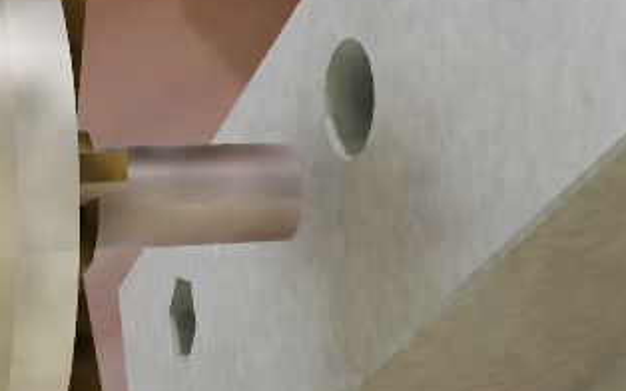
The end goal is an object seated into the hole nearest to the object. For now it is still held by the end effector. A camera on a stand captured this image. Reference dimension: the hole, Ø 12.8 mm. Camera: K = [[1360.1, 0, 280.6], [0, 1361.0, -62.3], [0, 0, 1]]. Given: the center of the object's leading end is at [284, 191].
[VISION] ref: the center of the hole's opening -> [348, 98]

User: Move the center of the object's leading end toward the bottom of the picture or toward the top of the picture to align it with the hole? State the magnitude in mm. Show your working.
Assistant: Leading end at [284, 191], hole at [348, 98]
Gap along the axis ≈ 7.8 mm
Pushed straight in, it lands at [354, 191]
Its miss has a component of 92.4 px toward the bottom of the picture
Scale that way ≈ 9.6 px/mm
Offset = 92.4 / 9.6 = 9.6 mm
Final answer: 9.6 mm up

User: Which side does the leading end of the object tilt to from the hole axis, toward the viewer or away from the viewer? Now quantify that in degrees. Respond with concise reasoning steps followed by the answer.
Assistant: If it were straight, the object would be seen about 68° from end-on
It's seen about 69° from end-on
Its tail end leans 69 - 68 = 1° away from the viewer, so its leading end points toward the viewer
Final answer: 1° toward

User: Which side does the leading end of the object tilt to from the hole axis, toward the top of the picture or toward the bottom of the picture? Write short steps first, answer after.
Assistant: Leading end at [284, 191]
20 mm back along its center line: [92, 199]
If it were straight, that would be at [92, 191]
The difference has a component of 7.5 px toward the bottom of the picture
At about 10.52 px/mm, that's 7.5 / 10.52 = 0.7 mm
Its tail end leans asin(0.7 / 20) = 2° that way, so its leading end points toward the top of the picture
Final answer: up

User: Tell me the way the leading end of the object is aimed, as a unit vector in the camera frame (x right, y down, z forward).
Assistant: [0.93, 0.03, 0.36]

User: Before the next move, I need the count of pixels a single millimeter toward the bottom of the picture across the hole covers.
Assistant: 9.5
